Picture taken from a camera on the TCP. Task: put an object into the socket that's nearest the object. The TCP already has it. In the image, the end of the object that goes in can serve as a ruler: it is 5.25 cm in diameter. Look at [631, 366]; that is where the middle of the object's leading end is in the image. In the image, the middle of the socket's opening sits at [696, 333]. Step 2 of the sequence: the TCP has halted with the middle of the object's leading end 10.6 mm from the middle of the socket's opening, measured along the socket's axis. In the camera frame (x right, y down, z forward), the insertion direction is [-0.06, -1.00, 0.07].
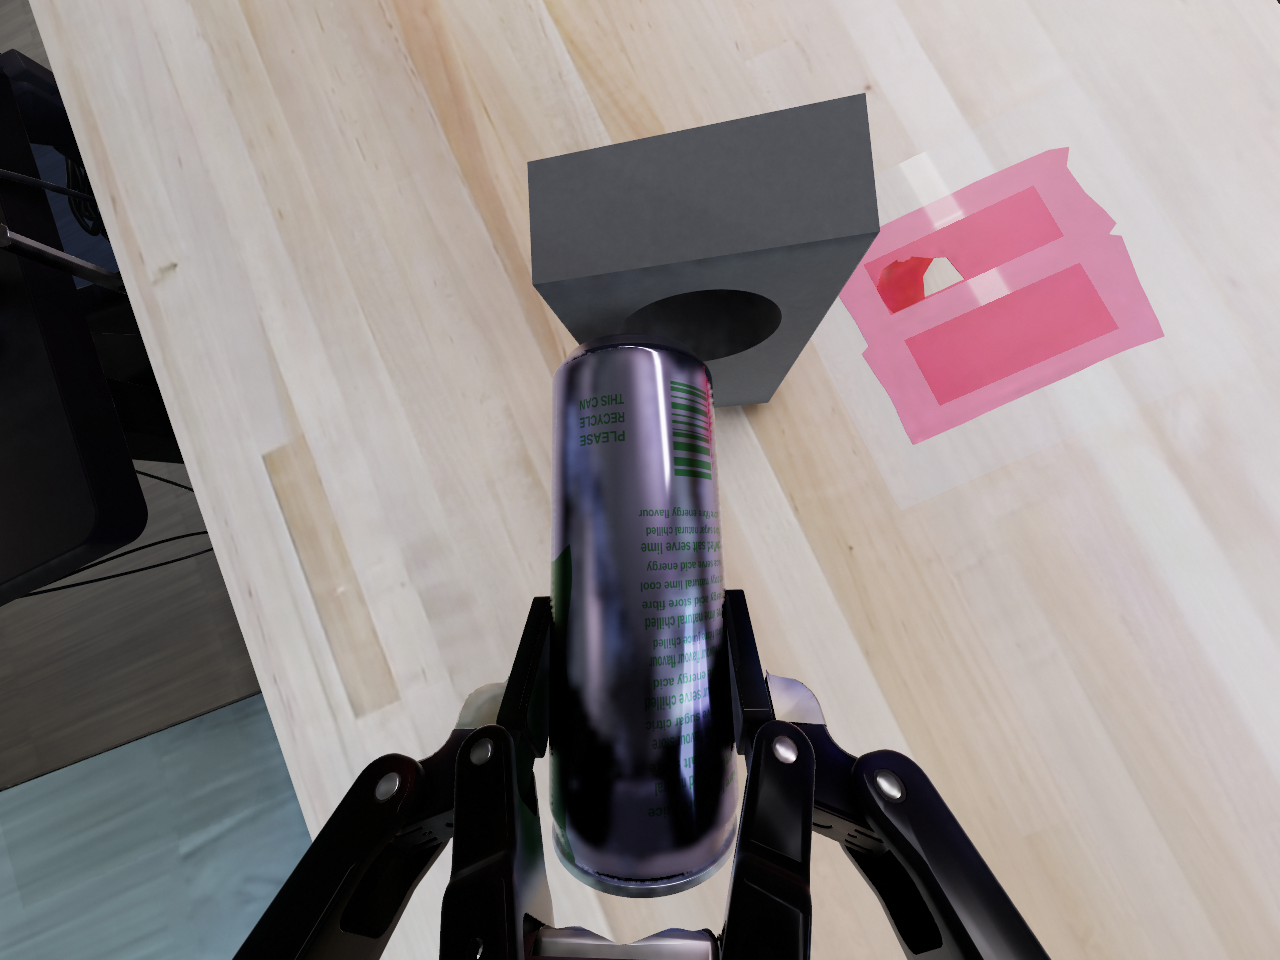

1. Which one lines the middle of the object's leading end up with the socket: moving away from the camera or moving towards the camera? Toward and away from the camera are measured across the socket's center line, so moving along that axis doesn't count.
away
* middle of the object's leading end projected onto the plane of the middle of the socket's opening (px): [629, 336]
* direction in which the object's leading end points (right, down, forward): [-0.03, -0.98, 0.17]
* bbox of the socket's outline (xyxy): [616, 289, 781, 363]
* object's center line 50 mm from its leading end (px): [635, 515]
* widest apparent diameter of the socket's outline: 166 px
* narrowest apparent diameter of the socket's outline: 71 px
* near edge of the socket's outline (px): [702, 290]
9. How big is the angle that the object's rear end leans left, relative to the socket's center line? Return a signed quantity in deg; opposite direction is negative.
1.1
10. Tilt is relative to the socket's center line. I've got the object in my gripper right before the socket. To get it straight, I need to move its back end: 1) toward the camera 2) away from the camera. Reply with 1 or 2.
2
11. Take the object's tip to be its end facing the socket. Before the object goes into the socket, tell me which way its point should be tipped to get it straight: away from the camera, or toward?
Toward
